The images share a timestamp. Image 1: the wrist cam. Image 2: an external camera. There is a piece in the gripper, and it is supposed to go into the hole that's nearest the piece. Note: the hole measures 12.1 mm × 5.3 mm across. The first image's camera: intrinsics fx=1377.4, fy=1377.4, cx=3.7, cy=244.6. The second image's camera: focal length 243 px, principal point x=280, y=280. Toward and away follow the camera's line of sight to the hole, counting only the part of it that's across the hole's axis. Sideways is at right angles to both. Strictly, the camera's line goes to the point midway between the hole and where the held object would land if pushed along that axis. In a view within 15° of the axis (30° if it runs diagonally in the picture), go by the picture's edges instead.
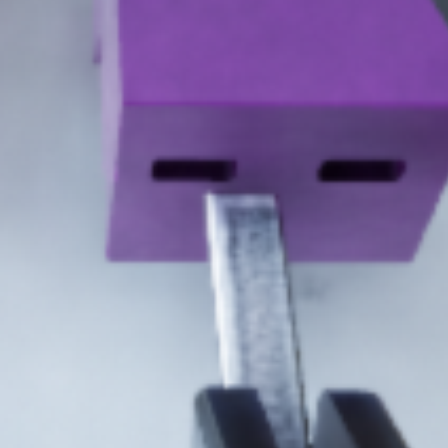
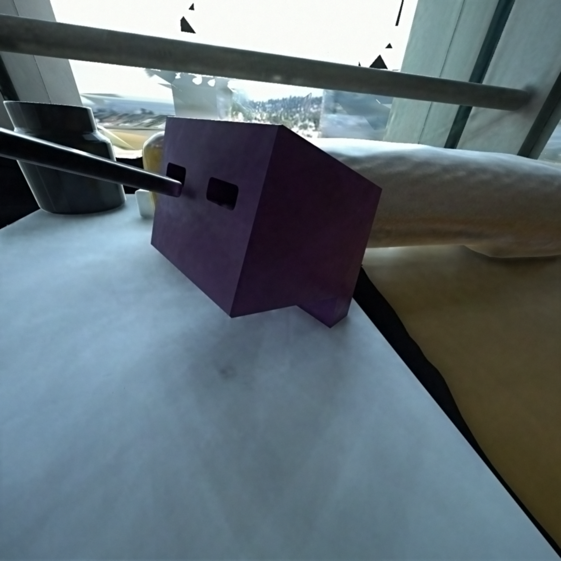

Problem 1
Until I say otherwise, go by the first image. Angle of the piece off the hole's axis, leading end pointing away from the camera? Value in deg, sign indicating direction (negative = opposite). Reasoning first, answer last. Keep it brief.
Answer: If it were straight, the piece would be seen about 55° from end-on
It's seen about 54° from end-on
Its rear end leans 55 - 54 = 1° closer to the camera, so its leading end points farther from the camera
Answer: 1
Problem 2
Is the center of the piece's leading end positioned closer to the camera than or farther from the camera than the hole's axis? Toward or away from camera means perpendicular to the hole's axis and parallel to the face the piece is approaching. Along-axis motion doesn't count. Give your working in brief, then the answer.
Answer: The first image: leading end at x=241, y=197, hole at x=193, y=170
The second image: leading end at x=174, y=187, hole at x=175, y=174
Let g be the gap along the axis, d the offset away from the first image's camera, and s the offset to the right in the first image
s ≈ 6.4 mm
In the first image it looks 4.5 mm out along the axis: 0.81 g + 0.59 d - 0.01 s = 4.5
In the second image it looks 3.0 mm across the axis (down is positive): 0.99 d - 0.12 s = 3.0
Solving: g = 2.9 mm, d = 3.8 mm
Answer: Farther
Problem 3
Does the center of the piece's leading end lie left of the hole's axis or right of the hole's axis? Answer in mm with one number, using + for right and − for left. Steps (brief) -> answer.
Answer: Leading end at x=241, y=197, hole at x=193, y=170
Gap along the axis ≈ 2.9 mm
Pushed straight in, it lands at x=239, y=181
Its miss has a component of 44.6 px right
Scale that way ≈ 7.01 px/mm
Offset = 44.6 / 7.01 = 6.4 mm
Answer: 6.4
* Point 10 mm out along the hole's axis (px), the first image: x=198, y=227
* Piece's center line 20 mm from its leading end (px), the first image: x=253, y=316
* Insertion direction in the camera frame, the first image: [0.01, -0.84, 0.55]
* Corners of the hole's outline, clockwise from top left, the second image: x=167, y=161, x=186, y=168, x=183, y=188, x=165, y=180
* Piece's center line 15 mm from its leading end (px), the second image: x=104, y=168
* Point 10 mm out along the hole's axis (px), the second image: x=136, y=163
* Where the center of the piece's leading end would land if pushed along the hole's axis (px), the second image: x=184, y=189
